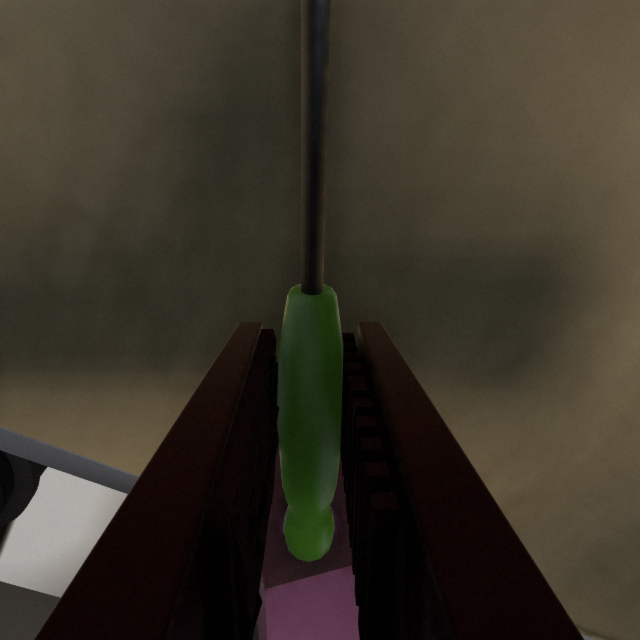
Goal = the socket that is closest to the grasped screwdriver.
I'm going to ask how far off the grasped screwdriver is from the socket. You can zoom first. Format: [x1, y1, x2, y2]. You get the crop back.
[100, 320, 420, 640]
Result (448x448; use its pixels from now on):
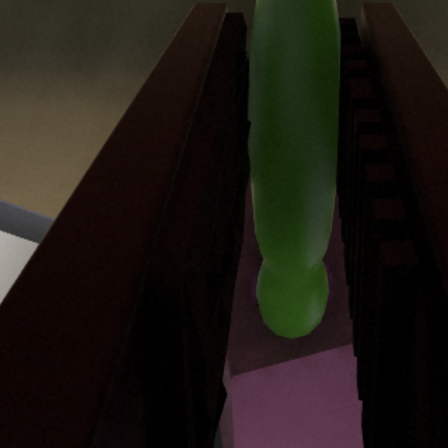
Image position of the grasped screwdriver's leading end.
(292, 311)
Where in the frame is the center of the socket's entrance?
(293, 284)
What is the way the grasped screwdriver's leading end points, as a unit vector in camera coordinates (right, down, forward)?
[-0.02, 0.88, 0.48]
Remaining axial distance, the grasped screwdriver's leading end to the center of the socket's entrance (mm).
0.3 mm
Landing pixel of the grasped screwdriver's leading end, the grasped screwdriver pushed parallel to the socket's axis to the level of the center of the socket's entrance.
(292, 312)
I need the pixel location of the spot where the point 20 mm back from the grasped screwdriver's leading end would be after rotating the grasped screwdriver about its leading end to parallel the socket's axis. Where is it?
(295, 213)
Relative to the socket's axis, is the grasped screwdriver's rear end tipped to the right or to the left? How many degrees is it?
0.8° left
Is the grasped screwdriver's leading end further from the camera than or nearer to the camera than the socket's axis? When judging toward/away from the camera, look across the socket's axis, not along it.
nearer
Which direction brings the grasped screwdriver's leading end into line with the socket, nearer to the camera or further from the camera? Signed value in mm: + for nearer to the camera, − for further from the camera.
-4.6
